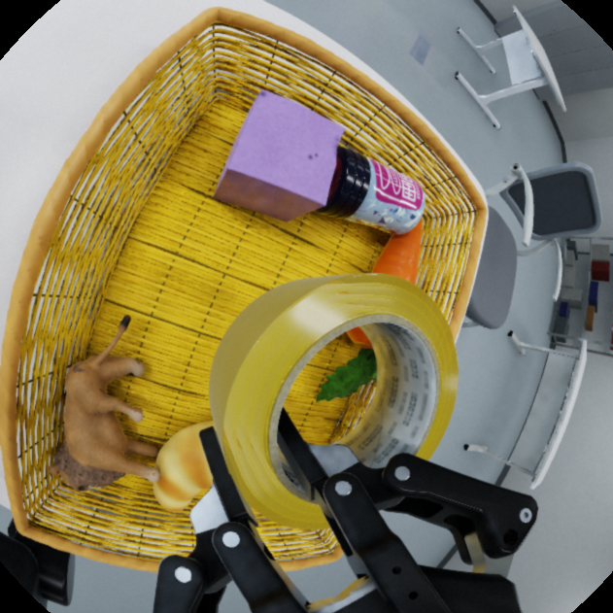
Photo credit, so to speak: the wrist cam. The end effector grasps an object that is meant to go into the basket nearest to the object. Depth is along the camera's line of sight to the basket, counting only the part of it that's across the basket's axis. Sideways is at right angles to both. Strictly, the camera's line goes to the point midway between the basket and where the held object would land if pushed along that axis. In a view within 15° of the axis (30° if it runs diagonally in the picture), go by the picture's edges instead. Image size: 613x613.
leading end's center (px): (318, 386)
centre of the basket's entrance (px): (288, 356)
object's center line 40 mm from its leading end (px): (364, 416)
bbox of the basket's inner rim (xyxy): [24, 1, 484, 562]
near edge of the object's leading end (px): (231, 323)
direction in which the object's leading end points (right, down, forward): [-0.43, -0.07, 0.90]
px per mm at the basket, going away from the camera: 1.7
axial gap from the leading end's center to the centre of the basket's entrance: 11.3 mm
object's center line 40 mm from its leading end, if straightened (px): (366, 419)
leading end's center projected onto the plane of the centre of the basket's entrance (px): (308, 379)
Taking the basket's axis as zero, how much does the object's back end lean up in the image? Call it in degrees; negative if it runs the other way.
1
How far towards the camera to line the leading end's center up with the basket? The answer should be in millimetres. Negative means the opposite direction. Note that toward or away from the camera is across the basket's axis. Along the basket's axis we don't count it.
18.9
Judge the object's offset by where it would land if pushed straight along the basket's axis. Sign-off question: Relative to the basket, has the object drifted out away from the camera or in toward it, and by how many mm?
Out away from the camera, 18.9 mm
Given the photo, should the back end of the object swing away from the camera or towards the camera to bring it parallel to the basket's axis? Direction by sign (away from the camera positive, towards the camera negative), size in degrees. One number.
3
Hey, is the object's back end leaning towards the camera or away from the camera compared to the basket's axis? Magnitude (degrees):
towards, 3 deg
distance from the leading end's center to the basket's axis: 19.3 mm
